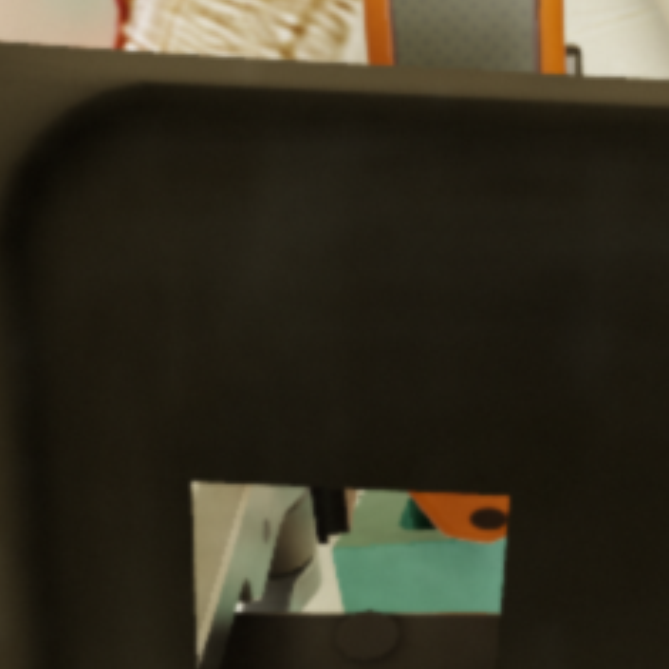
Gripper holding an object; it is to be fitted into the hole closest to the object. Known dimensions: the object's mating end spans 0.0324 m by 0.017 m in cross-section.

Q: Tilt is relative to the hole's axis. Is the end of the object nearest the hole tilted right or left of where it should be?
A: left
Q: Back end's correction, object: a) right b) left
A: b
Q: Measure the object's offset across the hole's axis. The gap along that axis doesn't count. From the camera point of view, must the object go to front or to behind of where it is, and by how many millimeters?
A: To behind, 19 mm
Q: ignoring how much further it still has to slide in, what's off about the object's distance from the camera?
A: it's too close
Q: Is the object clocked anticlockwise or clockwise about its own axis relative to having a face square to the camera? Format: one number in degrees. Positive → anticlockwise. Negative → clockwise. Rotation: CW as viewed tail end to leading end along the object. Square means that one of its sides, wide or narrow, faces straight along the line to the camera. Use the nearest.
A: -5
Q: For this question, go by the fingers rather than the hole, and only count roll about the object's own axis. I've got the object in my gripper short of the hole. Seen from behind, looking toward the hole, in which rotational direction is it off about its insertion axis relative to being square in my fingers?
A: Clockwise
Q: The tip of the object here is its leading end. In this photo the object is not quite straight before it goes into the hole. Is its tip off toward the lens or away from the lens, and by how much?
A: Away from the lens, 11°
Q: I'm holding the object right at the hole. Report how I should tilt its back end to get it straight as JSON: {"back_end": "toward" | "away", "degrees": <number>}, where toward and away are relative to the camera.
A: {"back_end": "away", "degrees": 11}
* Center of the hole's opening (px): (486, 503)
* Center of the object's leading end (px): (480, 525)
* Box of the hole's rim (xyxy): [399, 479, 571, 530]
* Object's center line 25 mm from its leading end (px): (476, 417)
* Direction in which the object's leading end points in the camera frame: [0.06, 0.87, 0.50]
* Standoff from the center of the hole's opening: 4 mm
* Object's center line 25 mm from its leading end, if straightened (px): (463, 408)
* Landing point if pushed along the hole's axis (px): (483, 543)
